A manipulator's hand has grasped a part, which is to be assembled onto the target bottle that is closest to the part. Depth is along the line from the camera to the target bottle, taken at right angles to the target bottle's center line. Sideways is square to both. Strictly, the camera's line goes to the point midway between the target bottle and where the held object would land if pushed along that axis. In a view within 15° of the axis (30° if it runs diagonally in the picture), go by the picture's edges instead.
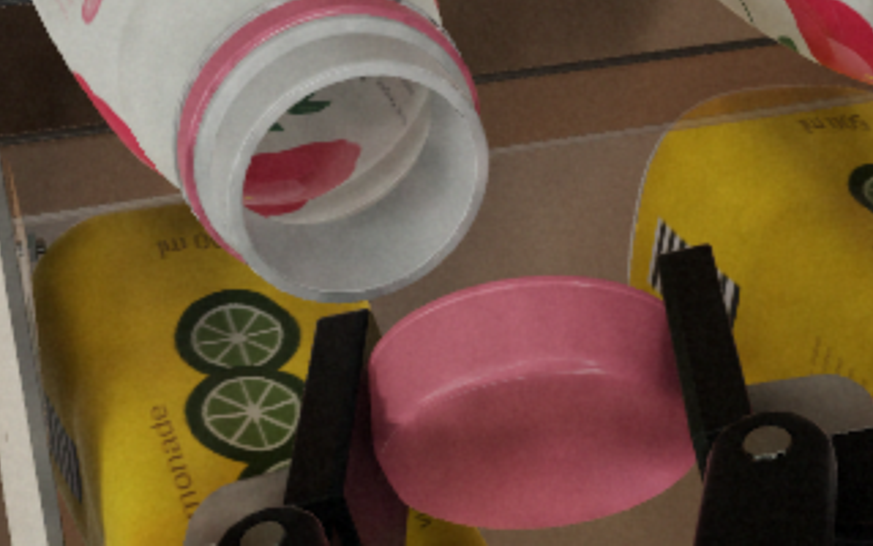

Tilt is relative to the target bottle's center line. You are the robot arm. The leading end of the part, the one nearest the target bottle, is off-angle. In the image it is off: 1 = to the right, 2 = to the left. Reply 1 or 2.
1
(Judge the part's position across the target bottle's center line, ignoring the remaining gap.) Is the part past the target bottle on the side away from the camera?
Yes
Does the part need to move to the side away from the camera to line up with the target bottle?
No
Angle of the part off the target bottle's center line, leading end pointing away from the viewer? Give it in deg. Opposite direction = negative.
-14
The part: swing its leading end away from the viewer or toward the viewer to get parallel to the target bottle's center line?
Away
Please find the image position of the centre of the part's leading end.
[530, 368]
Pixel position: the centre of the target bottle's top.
[362, 187]
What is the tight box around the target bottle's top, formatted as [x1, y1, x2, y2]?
[227, 61, 490, 306]
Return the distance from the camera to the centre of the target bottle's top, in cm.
20.0 cm
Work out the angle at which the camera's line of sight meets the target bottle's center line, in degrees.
34°
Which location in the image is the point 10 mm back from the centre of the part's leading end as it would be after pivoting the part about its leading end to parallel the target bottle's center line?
[563, 416]
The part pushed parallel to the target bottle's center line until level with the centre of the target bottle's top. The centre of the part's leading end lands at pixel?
[473, 284]
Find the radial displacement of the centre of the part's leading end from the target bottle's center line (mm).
23 mm
